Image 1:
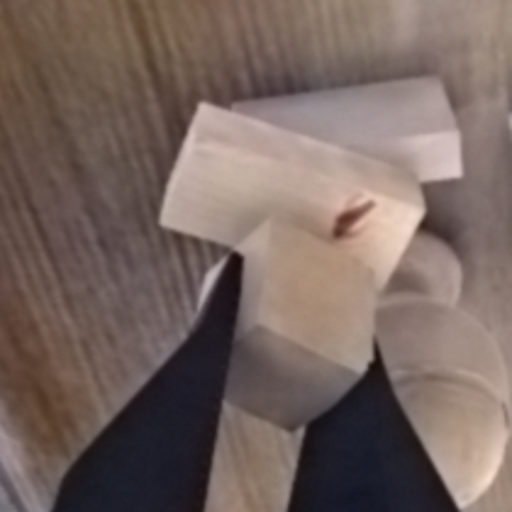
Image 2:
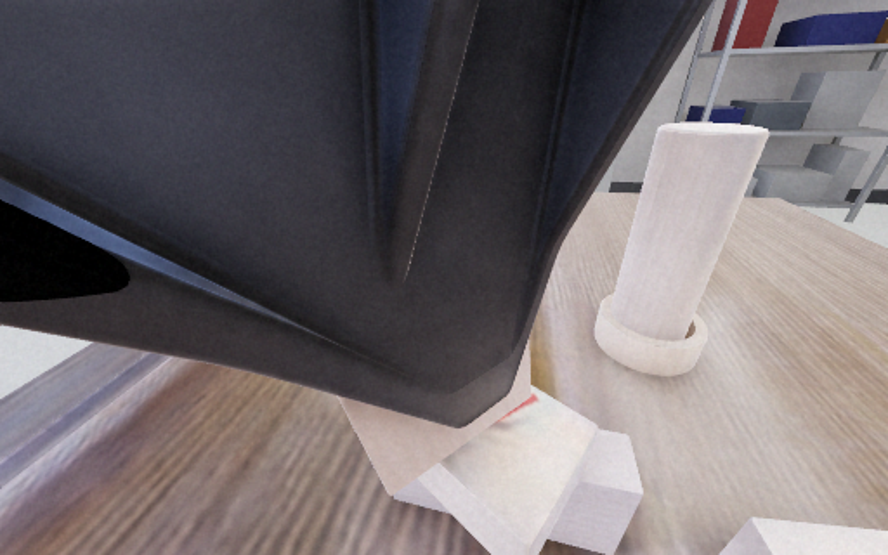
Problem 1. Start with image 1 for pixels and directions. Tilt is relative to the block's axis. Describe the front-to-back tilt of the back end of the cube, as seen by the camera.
Leaning away from the camera
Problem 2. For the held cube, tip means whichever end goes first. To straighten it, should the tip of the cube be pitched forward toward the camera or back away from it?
The tip should be pitched back away from the camera.
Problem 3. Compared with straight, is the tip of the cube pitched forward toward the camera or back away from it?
The tip is pitched forward toward the camera.
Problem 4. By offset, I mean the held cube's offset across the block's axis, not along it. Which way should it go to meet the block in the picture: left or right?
Right
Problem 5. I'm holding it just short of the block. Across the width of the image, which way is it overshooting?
To the left.
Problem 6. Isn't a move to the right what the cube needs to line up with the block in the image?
Yes
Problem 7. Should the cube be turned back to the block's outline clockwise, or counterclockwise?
counterclockwise
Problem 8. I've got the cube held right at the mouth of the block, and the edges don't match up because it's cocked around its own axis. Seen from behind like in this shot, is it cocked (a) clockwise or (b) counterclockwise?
a
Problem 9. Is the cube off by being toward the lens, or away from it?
Away from the lens, 9.3 mm.
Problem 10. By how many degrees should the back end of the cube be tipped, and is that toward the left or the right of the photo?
7°, toward the right.
